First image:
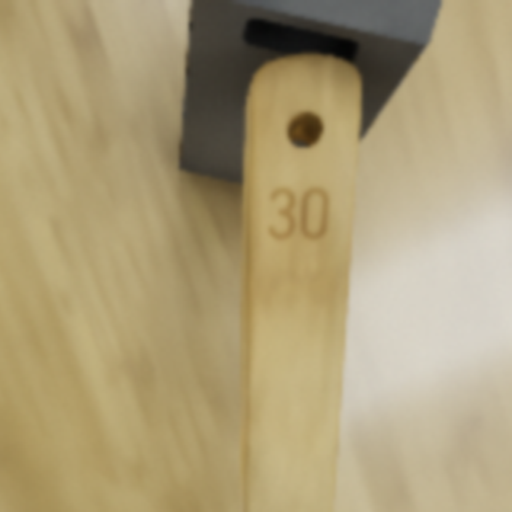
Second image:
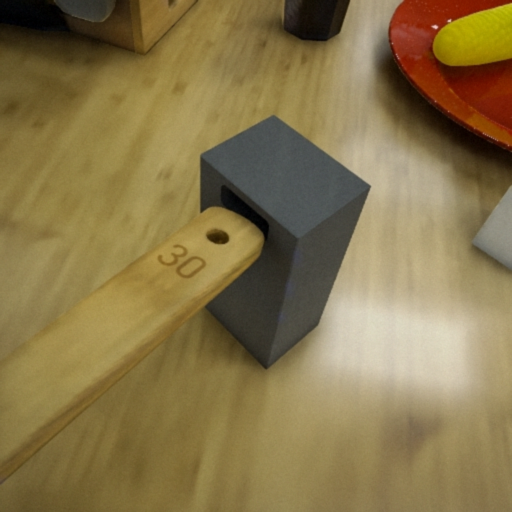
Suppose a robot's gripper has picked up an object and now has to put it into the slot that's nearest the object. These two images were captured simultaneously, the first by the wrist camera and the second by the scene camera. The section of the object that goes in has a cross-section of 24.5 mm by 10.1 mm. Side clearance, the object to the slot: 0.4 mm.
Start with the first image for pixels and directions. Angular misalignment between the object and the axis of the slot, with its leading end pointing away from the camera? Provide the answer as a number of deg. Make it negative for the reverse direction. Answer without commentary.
12
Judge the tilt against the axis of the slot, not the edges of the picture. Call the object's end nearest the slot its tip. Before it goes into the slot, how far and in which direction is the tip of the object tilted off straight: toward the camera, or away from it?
12° away from the camera
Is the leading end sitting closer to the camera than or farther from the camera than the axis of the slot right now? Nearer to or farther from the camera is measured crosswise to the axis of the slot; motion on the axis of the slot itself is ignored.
farther
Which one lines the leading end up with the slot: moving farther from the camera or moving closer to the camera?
closer
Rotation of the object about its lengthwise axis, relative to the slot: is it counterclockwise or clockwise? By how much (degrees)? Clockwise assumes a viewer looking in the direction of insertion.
0 degrees
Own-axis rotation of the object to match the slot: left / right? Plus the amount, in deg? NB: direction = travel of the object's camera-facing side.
0 degrees
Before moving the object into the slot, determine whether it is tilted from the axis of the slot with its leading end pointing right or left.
left
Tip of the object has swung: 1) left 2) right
1
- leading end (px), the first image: (303, 64)
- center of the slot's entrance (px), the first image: (299, 42)
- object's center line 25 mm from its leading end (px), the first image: (298, 180)
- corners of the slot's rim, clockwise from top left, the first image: (246, 16), (362, 42), (349, 67), (241, 43)
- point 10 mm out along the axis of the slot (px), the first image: (285, 95)
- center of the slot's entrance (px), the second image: (243, 212)
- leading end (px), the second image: (242, 224)
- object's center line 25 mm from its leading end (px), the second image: (201, 258)
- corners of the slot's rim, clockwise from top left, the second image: (221, 182), (269, 223), (266, 243), (220, 202)
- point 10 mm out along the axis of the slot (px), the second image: (223, 225)
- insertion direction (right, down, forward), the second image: [0.72, -0.51, 0.46]
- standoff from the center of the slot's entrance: 2 mm
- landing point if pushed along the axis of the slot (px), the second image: (247, 221)
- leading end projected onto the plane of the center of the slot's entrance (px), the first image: (306, 52)
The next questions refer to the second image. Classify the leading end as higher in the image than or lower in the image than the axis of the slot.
lower
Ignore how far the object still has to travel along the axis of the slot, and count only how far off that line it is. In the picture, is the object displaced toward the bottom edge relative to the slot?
Yes
